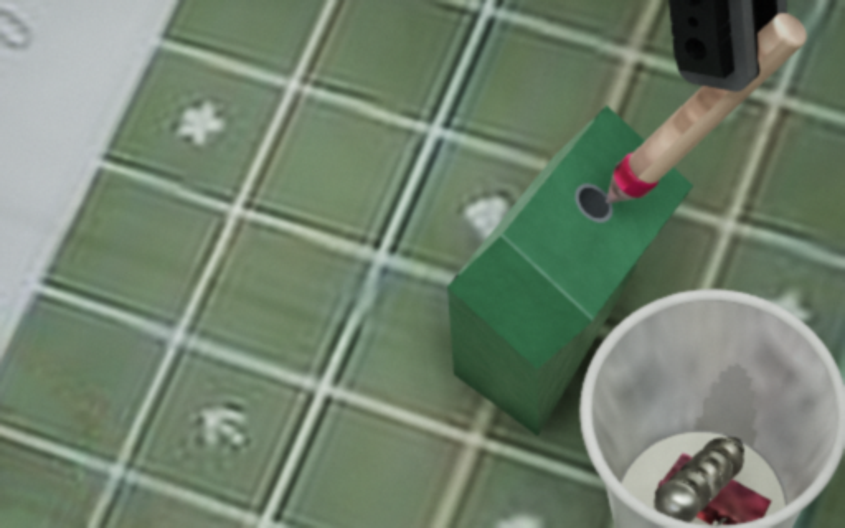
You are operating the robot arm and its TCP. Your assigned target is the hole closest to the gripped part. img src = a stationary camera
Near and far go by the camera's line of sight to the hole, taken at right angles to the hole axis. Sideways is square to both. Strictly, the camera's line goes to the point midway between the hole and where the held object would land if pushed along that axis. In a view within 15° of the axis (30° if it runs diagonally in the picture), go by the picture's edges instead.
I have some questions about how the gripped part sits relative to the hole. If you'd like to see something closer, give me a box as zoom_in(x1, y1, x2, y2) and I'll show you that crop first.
zoom_in(540, 110, 710, 280)
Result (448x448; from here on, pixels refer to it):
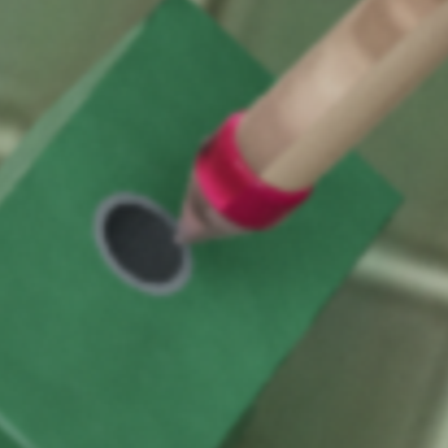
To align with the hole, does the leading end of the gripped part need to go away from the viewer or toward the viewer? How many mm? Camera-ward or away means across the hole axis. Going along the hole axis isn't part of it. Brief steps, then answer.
Leading end at (178, 241), hole at (143, 243)
Gap along the axis ≈ 7.0 mm
Pushed straight in, it lands at (144, 273)
Its miss has a component of 19.5 px toward the viewer
Scale that way ≈ 6.22 px/mm
Offset = 19.5 / 6.22 = 3.1 mm
Answer: 3.1 mm away
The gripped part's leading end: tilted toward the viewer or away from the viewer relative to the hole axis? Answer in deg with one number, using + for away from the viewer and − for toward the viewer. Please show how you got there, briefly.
Leading end at (178, 241)
30 mm back along its center line: (329, 100)
If it were straight, that would be at (330, 101)
The difference has a component of 0.8 px toward the viewer
At about 6.22 px/mm, that's 0.8 / 6.22 = 0.1 mm
Its tail end leans asin(0.1 / 30) = 0° that way
Answer: 0
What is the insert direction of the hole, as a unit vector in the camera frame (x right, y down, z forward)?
[-0.49, 0.48, 0.72]
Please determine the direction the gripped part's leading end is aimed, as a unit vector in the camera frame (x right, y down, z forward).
[-0.49, 0.49, 0.73]
